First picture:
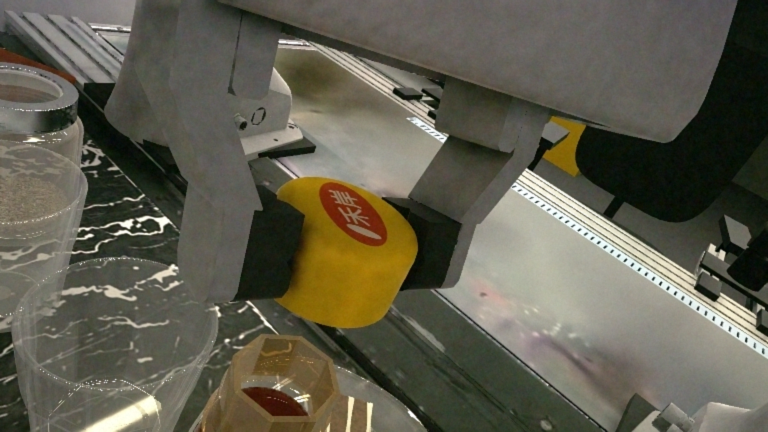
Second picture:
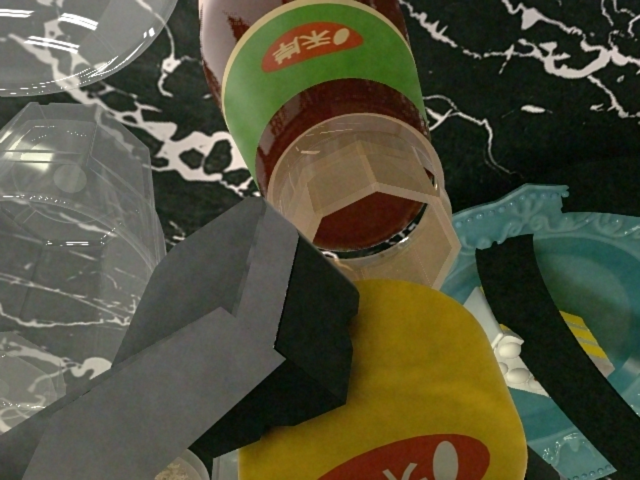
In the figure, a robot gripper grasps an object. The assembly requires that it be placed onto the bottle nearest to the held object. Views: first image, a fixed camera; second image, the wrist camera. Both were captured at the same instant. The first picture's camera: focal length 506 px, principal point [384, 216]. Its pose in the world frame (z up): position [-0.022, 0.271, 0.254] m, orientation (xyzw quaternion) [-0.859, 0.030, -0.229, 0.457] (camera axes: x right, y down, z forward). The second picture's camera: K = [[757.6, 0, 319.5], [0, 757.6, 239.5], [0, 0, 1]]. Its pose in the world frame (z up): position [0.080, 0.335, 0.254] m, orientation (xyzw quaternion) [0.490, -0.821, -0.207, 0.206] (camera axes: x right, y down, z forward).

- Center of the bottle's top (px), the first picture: [287, 374]
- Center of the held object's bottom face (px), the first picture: [323, 277]
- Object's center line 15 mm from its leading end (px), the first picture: [348, 220]
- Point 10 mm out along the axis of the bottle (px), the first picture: [299, 344]
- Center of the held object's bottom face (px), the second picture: [367, 380]
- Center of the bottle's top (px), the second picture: [377, 257]
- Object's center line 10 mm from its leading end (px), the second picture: [378, 441]
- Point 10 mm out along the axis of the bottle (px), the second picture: [392, 297]
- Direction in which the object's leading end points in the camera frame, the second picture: [-0.06, -0.53, 0.85]
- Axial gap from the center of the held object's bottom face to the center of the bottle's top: 24.6 mm
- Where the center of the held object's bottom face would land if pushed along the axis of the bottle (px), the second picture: [336, 266]
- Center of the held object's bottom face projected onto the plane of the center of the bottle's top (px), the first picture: [291, 353]

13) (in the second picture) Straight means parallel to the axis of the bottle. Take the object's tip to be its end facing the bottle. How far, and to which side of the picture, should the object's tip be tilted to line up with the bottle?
3.6° to the left

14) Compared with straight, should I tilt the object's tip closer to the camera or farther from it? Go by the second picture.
Closer to the camera.
